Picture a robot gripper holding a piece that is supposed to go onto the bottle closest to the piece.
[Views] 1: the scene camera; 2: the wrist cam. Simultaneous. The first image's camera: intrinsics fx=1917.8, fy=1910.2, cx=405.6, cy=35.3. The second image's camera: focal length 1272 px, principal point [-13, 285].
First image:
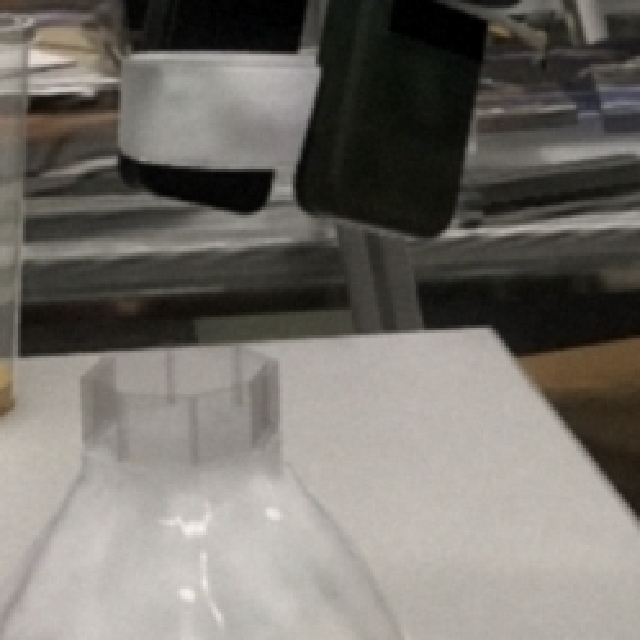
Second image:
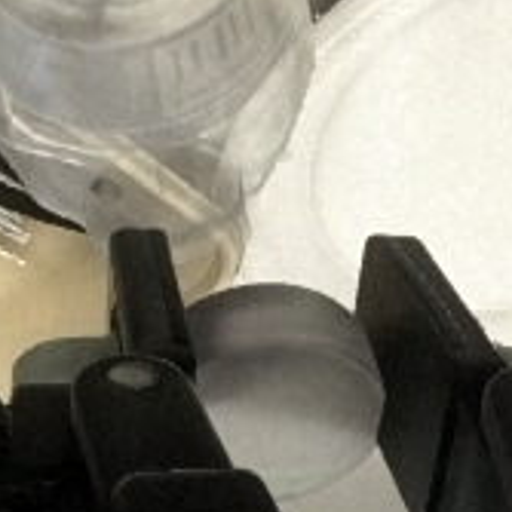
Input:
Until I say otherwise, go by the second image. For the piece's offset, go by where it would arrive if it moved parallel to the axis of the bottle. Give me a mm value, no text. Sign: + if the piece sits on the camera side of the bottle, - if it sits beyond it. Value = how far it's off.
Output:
2
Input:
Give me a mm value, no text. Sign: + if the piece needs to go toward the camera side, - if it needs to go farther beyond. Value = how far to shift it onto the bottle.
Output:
-2
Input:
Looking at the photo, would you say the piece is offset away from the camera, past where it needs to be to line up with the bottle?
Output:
No
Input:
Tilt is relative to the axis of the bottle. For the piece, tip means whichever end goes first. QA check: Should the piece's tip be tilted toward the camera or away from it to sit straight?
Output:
The tip should be tilted 6° toward the camera.
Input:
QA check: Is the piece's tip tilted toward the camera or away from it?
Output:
The tip is tilted 6° away from the camera.
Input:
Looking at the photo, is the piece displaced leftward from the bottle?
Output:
No
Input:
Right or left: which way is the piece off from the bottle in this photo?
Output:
It's off to the right.
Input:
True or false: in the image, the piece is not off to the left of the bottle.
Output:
True
